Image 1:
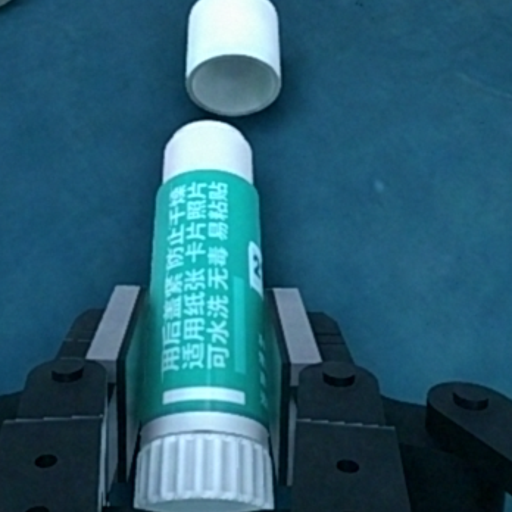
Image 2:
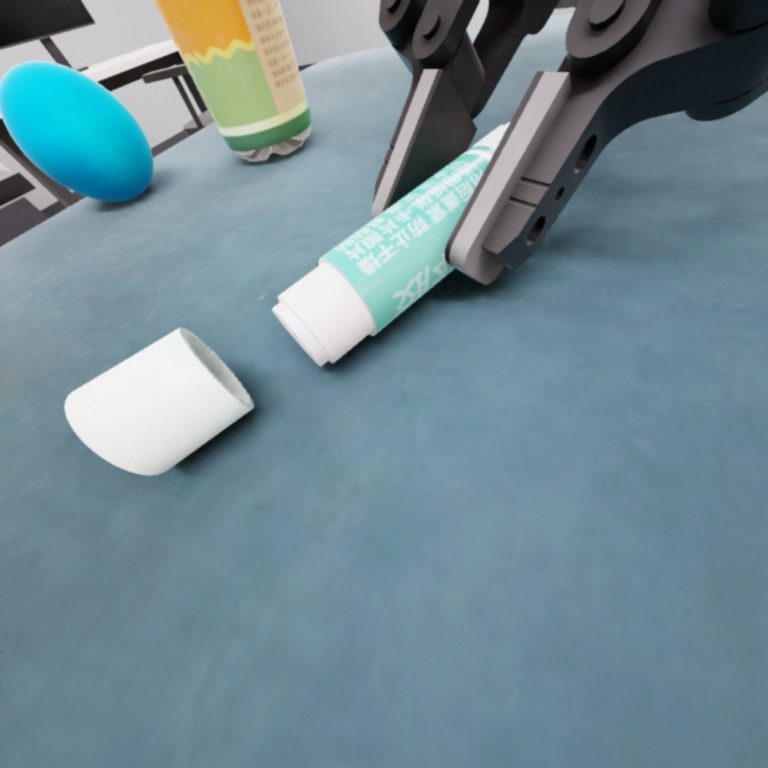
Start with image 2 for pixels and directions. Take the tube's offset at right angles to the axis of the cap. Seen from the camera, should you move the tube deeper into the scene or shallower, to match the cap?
Deeper
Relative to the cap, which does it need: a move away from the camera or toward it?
away
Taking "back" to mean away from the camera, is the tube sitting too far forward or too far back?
too far forward
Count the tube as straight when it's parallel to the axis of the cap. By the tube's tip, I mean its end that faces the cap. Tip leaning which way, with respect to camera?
Away from the camera.
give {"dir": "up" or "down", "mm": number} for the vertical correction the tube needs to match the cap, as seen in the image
{"dir": "up", "mm": 4.2}
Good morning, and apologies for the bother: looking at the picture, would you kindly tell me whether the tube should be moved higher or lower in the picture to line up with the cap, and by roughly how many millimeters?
Higher, by 4.2 mm
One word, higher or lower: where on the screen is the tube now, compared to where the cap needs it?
lower
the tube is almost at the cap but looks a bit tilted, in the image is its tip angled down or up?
its tip is angled down.
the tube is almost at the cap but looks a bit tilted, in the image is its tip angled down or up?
its tip is angled down.
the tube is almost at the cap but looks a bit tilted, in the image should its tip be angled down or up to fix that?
its tip should be angled up.
